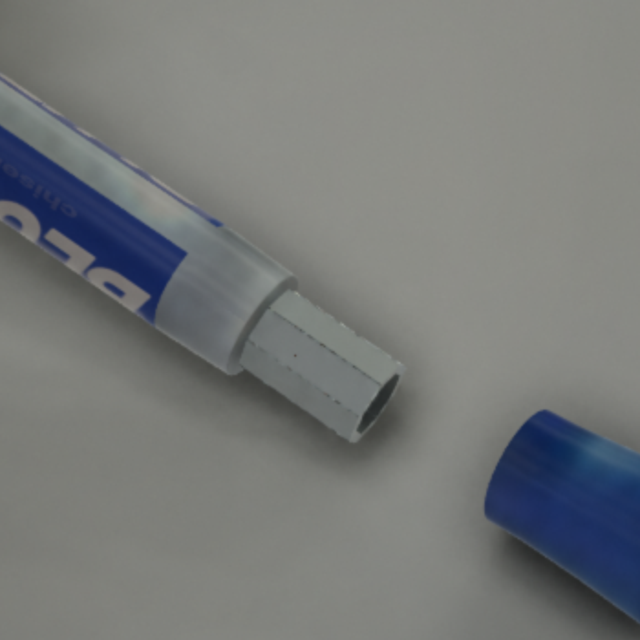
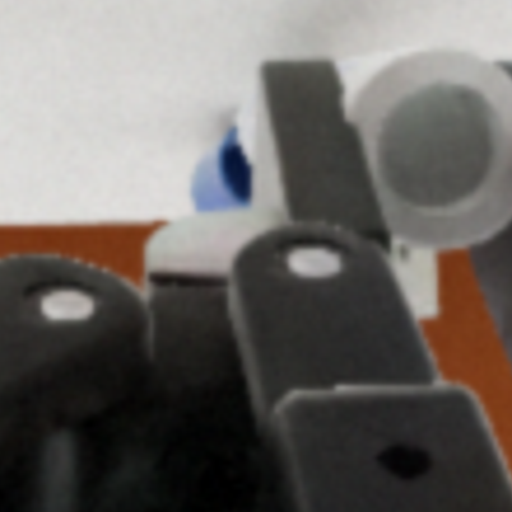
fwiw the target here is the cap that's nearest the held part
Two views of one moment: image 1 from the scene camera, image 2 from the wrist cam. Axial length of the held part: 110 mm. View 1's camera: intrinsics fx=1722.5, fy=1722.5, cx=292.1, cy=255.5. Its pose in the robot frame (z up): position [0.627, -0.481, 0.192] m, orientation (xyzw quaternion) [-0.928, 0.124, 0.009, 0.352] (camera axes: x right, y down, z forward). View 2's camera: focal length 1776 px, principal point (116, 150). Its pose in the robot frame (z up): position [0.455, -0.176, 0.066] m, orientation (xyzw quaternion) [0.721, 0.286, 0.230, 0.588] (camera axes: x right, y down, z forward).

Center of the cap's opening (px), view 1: (519, 465)
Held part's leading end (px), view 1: (378, 404)
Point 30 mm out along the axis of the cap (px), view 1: (330, 359)
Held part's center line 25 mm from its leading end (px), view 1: (227, 300)
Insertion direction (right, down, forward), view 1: [0.78, 0.41, -0.47]
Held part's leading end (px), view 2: (278, 125)
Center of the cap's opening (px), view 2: (266, 163)
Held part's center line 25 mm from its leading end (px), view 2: (302, 128)
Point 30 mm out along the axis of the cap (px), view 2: (299, 121)
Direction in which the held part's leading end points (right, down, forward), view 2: [-0.04, -0.03, 1.00]
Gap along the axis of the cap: 21.0 mm
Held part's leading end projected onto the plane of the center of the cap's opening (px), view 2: (256, 154)
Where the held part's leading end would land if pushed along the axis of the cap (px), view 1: (512, 480)

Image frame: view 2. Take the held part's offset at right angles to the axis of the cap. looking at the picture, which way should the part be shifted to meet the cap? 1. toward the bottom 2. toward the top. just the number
1

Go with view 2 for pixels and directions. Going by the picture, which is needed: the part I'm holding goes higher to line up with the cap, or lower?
lower

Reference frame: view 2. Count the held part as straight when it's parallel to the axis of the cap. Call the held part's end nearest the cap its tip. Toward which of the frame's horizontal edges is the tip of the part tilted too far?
Toward the top edge

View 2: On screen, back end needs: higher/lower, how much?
Higher, 14°
